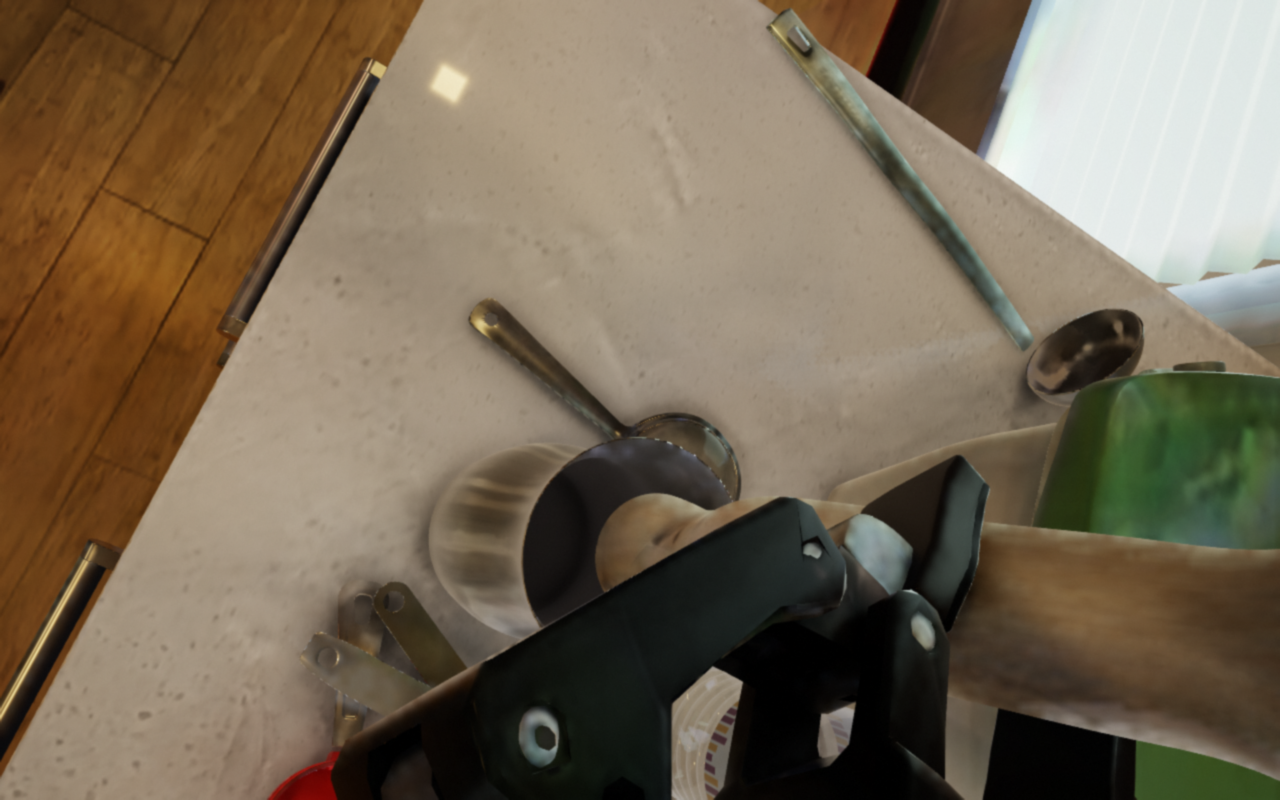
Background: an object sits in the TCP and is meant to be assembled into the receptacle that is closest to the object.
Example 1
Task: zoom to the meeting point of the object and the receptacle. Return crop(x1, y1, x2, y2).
crop(430, 300, 900, 770)
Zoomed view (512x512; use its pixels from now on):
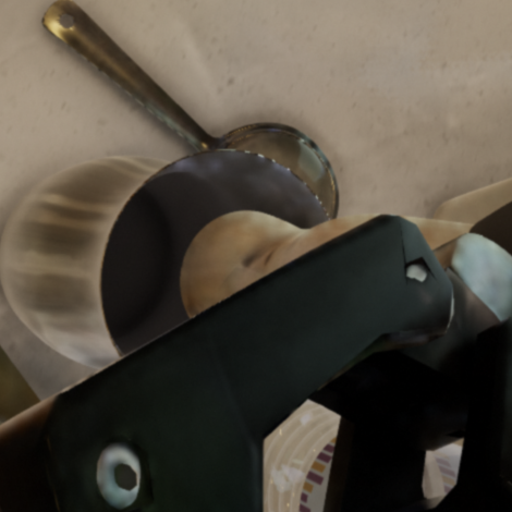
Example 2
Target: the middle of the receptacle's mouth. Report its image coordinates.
(226, 279)
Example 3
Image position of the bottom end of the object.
(245, 279)
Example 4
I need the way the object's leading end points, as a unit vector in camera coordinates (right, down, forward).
[-0.29, 0.09, 0.95]
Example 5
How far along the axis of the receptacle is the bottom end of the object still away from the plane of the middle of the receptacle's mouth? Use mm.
2.9 mm
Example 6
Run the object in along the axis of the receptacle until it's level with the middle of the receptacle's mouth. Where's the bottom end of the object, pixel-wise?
(241, 279)
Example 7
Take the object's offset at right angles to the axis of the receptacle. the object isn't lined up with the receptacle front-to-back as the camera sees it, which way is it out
back, away from the camera
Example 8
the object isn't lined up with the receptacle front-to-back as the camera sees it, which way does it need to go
forward, toward the camera
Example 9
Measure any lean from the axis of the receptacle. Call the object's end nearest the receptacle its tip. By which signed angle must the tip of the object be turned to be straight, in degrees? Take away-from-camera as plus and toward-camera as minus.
-6°
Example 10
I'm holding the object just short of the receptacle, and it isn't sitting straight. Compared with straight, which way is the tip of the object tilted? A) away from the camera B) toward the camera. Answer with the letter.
A
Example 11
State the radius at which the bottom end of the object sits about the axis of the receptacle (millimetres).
4.9 mm
